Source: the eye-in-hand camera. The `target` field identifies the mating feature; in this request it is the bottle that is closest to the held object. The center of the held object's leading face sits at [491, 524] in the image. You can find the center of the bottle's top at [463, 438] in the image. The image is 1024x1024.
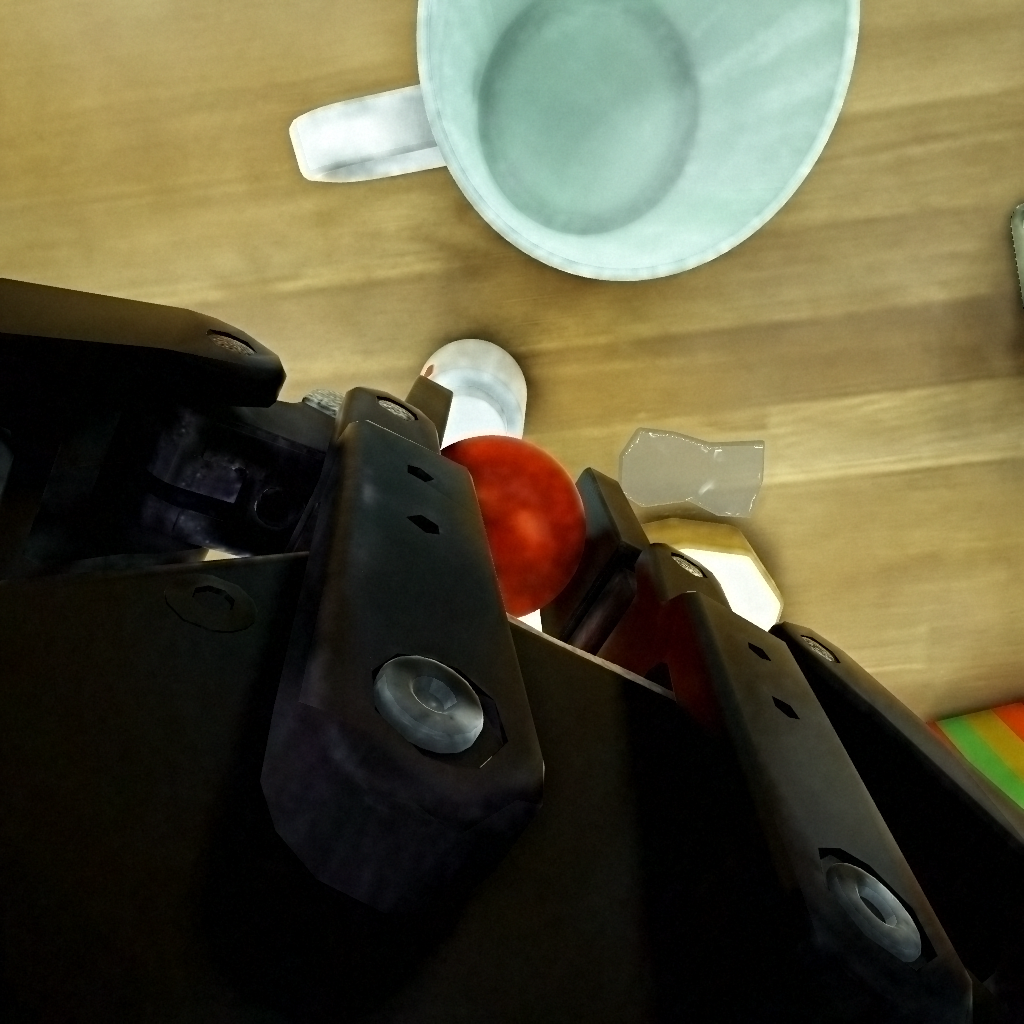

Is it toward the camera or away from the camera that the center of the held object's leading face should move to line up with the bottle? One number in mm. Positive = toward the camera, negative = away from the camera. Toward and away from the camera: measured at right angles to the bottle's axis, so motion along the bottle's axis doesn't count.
-6
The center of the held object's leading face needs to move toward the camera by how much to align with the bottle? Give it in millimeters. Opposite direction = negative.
-6
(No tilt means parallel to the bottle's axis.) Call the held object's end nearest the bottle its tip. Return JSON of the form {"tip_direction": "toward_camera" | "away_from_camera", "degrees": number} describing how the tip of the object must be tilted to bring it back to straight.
{"tip_direction": "toward_camera", "degrees": 5}
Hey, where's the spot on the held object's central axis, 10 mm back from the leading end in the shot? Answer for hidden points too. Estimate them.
[494, 545]
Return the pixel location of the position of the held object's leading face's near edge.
[503, 434]
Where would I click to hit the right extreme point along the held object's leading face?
[581, 534]
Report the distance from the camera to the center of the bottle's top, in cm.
17.7 cm
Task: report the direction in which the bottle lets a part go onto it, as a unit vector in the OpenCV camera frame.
[-0.01, -0.38, 0.93]
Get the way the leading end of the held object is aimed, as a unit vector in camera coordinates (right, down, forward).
[-0.07, -0.30, 0.95]
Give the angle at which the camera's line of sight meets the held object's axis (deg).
18°
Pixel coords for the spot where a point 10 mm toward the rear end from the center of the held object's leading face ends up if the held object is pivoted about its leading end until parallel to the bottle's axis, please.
[490, 551]
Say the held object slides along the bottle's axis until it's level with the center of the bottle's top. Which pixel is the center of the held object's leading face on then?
[496, 420]
